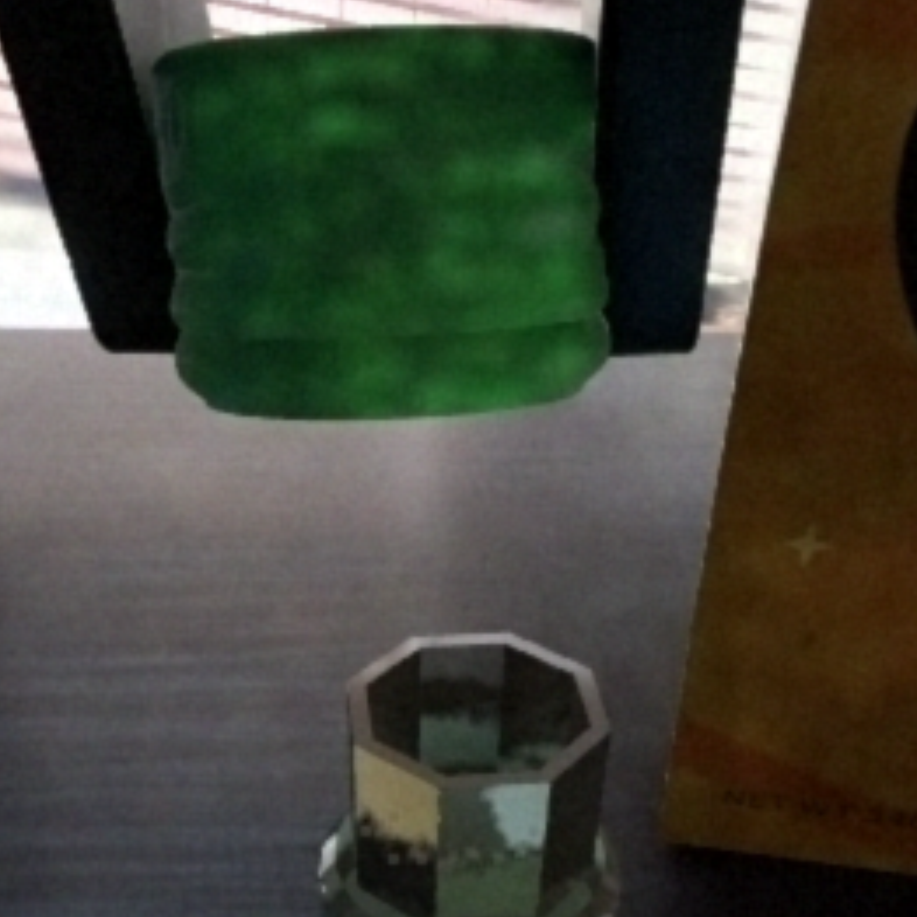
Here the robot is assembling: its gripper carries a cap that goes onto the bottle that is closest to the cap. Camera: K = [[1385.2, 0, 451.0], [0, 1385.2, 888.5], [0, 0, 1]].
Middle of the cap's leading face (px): (396, 393)
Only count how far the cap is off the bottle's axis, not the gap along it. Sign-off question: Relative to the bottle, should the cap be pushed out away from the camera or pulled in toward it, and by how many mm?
Out away from the camera, 3.6 mm
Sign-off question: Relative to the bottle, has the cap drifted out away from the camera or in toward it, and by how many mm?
In toward the camera, 3.6 mm
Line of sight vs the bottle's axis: 54°
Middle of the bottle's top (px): (477, 705)
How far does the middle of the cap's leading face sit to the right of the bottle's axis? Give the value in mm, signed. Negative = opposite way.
-6.0
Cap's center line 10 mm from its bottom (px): (386, 211)
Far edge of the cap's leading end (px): (406, 370)
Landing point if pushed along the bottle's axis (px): (396, 732)
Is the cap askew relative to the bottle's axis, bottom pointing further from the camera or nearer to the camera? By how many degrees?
Nearer, 17°
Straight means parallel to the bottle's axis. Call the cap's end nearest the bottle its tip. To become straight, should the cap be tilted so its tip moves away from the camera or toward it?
It should be tilted so its tip moves away from the camera.
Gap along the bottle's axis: 25.9 mm
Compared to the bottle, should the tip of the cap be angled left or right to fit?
Left.
